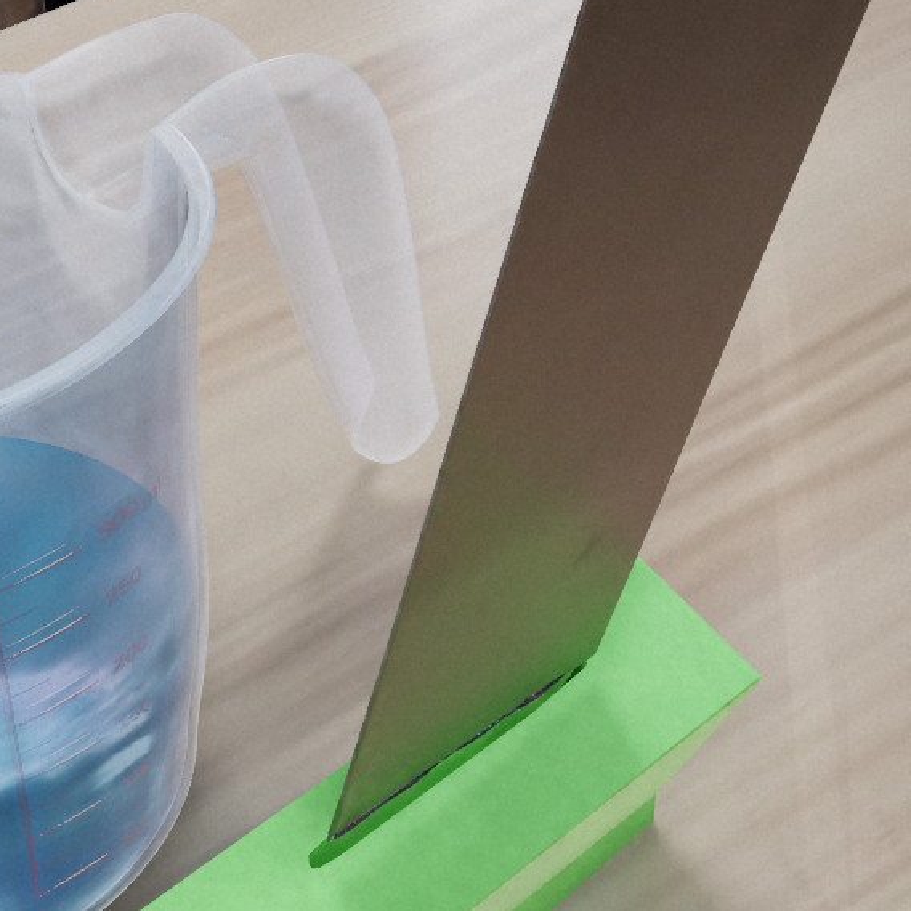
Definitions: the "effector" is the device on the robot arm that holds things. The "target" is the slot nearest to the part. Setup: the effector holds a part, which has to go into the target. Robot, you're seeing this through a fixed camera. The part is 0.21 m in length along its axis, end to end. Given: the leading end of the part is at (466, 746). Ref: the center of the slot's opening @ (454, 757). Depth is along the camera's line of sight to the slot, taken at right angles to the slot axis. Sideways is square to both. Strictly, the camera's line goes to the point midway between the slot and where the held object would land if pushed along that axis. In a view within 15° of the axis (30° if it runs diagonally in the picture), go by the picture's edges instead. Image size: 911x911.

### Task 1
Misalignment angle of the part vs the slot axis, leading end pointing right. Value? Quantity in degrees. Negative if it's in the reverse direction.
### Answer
10

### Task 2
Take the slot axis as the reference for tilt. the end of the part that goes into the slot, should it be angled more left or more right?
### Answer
left

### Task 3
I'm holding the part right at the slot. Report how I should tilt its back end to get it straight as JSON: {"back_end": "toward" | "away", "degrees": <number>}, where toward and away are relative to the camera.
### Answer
{"back_end": "toward", "degrees": 6}

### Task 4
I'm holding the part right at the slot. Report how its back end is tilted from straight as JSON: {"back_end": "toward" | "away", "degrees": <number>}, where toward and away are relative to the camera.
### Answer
{"back_end": "away", "degrees": 6}

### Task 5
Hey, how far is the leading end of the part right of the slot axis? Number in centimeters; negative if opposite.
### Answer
0.04

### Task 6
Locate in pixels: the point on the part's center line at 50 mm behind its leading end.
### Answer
(601, 391)

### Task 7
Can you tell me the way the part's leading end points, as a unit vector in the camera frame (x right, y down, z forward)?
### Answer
[-0.12, 0.71, 0.69]

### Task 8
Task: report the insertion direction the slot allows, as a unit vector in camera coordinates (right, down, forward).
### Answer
[-0.19, 0.56, 0.81]

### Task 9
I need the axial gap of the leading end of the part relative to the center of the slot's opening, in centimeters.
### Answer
0.29 cm

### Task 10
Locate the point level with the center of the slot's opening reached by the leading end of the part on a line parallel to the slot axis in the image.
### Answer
(457, 759)
